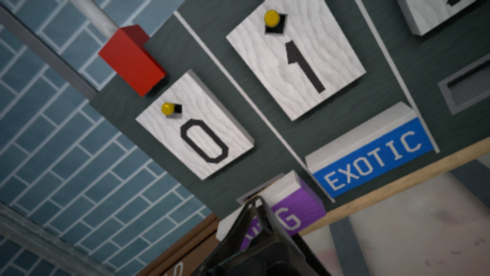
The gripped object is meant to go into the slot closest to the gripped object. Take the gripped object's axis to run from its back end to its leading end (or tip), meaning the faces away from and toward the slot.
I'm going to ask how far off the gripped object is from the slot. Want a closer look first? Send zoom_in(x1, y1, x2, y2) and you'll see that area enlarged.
zoom_in(210, 140, 320, 250)
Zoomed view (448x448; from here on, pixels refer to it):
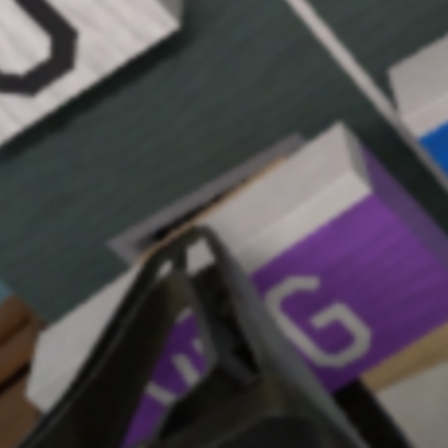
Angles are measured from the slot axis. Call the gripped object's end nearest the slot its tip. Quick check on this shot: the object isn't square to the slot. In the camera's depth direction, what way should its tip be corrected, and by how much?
Toward the camera, 7°
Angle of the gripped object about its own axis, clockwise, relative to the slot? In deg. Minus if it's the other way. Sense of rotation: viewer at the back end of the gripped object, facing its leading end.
-3
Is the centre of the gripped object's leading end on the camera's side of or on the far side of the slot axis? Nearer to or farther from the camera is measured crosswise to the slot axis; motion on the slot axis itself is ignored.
camera's side
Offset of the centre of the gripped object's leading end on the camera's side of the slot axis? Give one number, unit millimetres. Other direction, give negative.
3.3
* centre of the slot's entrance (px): [237, 231]
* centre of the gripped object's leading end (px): [236, 228]
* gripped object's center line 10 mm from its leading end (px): [238, 258]
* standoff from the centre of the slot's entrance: 2.6 mm
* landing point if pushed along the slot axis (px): [236, 219]
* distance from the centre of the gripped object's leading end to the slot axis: 3.3 mm
